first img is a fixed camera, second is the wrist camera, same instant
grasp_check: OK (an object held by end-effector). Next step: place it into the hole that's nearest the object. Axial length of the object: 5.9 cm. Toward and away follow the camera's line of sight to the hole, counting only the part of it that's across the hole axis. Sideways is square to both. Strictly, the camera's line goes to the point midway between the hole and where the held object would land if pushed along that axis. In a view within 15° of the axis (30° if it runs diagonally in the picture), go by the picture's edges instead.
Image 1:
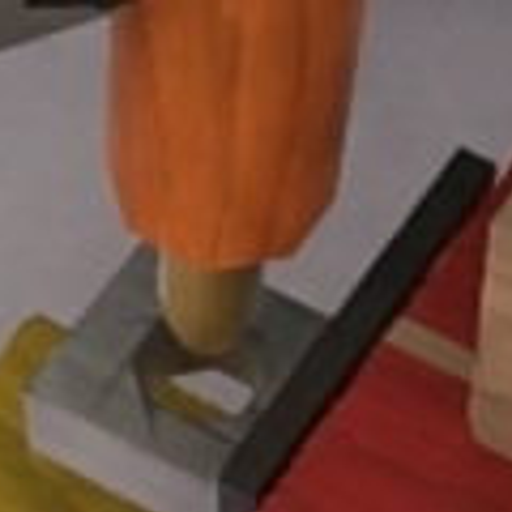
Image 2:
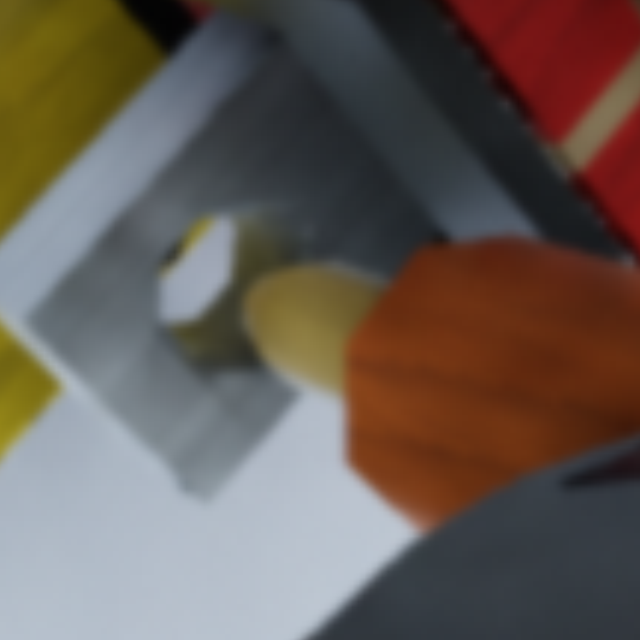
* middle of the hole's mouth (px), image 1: [203, 364]
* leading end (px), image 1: [205, 336]
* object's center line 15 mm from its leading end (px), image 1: [219, 190]
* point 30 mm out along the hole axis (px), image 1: [196, 55]
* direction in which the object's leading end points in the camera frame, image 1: [-0.17, 0.47, 0.87]
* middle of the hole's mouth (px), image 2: [232, 290]
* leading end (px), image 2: [268, 305]
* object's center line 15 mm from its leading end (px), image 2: [451, 376]
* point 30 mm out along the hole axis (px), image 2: [613, 488]
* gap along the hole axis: 3.2 mm
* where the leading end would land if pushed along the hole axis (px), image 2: [235, 288]
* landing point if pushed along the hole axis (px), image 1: [205, 365]
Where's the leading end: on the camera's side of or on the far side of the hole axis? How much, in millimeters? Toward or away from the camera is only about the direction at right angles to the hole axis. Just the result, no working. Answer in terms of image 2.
far side, 0.1 mm
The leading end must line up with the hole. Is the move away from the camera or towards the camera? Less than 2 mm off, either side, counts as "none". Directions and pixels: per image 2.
none
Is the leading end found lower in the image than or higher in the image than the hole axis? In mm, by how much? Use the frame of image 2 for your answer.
higher, 0.2 mm
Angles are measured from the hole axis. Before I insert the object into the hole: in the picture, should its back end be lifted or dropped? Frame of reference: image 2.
Dropped
